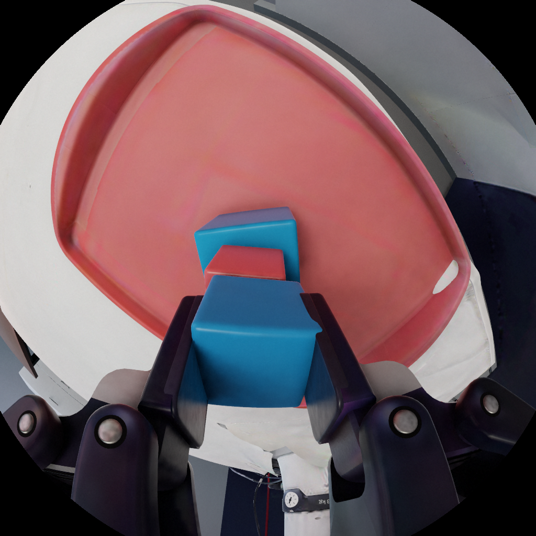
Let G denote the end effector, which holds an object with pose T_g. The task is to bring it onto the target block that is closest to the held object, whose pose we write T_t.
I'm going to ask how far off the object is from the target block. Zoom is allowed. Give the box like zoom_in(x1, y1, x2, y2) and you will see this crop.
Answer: zoom_in(130, 250, 310, 430)
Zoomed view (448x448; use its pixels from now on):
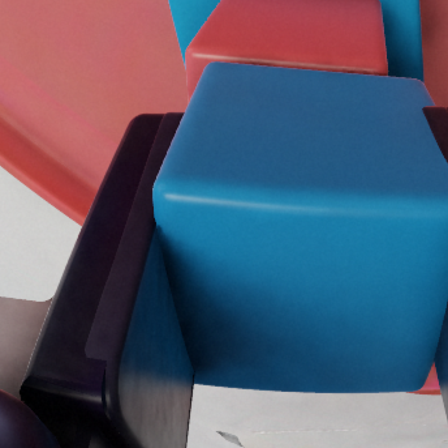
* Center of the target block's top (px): (281,144)
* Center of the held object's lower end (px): (306,161)
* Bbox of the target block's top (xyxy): [181, 48, 390, 222]
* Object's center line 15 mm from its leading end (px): (308,229)
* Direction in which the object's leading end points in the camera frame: [-0.07, -0.33, 0.94]
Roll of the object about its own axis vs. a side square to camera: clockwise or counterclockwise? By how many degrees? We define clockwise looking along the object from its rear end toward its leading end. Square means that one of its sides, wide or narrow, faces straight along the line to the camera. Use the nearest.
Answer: 6 degrees clockwise
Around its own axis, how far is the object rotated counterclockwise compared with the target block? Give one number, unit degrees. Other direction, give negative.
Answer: -2
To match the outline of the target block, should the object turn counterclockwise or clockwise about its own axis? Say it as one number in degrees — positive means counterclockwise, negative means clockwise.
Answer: 2
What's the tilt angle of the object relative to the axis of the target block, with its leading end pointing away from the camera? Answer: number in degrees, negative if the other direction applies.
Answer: 6
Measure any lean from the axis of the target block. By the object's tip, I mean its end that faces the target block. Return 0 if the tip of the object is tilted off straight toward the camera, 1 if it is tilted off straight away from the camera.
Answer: 1
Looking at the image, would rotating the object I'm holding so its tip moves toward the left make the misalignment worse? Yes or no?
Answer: Yes
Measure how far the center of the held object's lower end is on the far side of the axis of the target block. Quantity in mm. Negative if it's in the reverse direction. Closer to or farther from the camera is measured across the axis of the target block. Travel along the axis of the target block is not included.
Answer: -1.1
